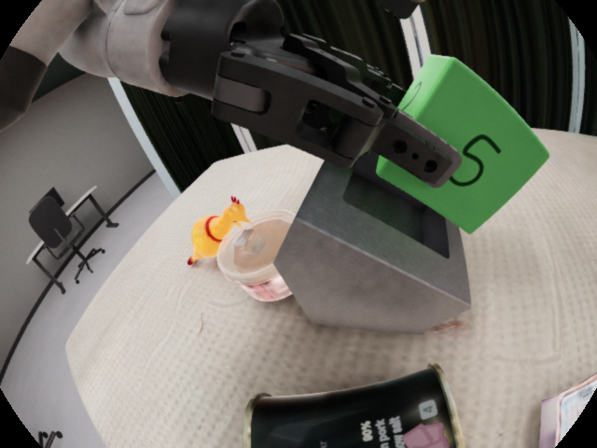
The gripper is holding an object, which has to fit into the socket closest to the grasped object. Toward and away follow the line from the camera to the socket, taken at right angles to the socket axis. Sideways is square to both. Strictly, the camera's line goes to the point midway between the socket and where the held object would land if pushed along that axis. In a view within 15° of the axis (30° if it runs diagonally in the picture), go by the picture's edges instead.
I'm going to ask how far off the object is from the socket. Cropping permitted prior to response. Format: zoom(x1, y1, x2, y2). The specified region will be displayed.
zoom(290, 40, 560, 310)
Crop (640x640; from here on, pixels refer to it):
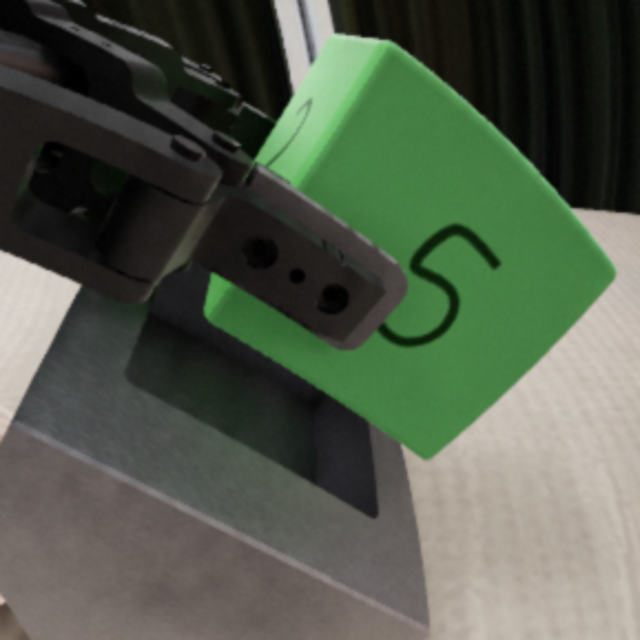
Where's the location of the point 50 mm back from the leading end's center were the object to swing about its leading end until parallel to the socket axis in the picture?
x=428, y=181
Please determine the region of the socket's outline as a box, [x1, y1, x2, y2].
[124, 242, 388, 528]
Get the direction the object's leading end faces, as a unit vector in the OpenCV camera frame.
[-0.32, 0.59, 0.74]
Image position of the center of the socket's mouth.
x=271, y=366
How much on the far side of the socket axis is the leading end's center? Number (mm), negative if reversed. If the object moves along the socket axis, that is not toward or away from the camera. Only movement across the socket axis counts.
+10.3
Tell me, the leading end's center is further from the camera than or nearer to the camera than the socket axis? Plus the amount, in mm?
further, 10.3 mm
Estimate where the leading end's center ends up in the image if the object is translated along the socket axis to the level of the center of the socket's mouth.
x=289, y=360
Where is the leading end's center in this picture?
x=320, y=322
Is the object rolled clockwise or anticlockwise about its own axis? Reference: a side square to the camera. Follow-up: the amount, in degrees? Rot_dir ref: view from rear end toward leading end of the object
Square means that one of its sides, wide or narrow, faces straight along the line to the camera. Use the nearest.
anticlockwise, 25 deg
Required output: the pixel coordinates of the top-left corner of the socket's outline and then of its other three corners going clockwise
x=164, y=242, x=356, y=358, x=388, y=528, x=124, y=380
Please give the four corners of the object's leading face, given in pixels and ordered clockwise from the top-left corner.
x=211, y=207, x=388, y=324, x=435, y=472, x=201, y=321
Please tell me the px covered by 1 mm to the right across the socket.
3.6
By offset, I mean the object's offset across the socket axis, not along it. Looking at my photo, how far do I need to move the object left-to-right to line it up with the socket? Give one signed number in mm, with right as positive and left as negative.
-2.8 mm
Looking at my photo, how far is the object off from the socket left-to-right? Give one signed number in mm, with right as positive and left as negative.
+2.8 mm
